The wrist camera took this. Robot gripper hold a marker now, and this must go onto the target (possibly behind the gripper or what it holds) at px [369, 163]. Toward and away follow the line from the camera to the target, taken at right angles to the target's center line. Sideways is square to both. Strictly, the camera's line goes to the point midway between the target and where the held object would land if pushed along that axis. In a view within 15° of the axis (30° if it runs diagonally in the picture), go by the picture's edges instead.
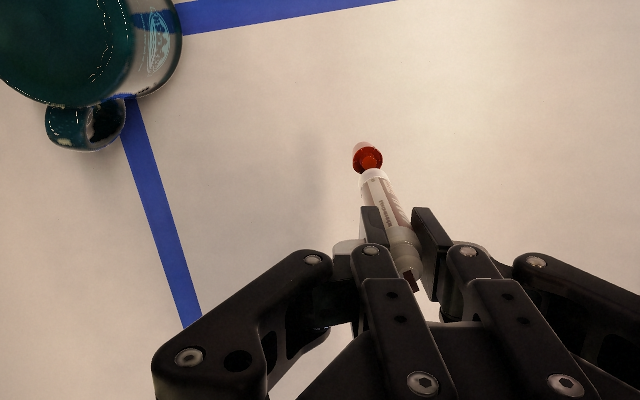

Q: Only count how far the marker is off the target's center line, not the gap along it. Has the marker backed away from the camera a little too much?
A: Yes
